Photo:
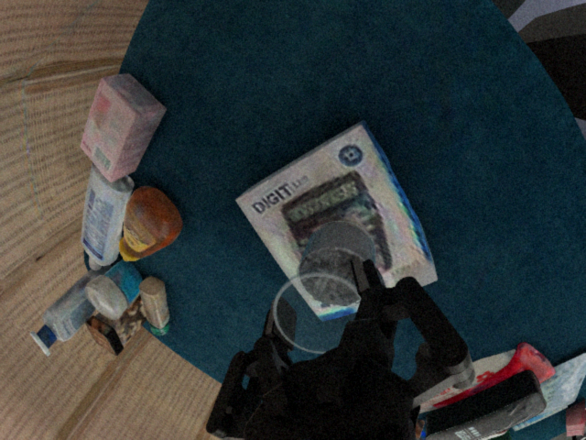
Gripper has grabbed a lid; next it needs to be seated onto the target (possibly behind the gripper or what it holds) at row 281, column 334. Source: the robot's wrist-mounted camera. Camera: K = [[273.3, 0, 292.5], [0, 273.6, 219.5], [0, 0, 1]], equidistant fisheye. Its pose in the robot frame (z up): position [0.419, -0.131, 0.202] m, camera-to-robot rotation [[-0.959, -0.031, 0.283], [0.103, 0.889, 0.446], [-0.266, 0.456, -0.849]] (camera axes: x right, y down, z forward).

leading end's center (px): [321, 311]
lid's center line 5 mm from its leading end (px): [320, 315]
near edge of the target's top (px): [342, 248]
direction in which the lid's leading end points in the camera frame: [0.21, -0.20, 0.96]
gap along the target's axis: 32 mm
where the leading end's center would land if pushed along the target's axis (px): [329, 280]
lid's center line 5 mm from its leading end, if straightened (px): [319, 317]
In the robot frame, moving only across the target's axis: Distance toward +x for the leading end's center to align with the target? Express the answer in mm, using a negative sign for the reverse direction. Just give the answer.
-4
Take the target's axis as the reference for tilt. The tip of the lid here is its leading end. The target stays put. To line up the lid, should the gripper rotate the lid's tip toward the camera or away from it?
Rotate the tip 17° toward the camera.
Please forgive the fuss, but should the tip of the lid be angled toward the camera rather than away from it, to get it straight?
Yes
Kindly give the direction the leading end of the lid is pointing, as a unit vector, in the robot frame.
[0.07, 0.28, -0.96]
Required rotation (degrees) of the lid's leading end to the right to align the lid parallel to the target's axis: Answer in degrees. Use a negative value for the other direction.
+1
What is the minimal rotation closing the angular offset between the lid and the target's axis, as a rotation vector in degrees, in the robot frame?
[-16, 4, 0]
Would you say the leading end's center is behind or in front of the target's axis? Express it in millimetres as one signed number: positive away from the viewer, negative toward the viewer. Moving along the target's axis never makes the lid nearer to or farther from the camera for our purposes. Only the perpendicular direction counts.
0
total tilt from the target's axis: 17°
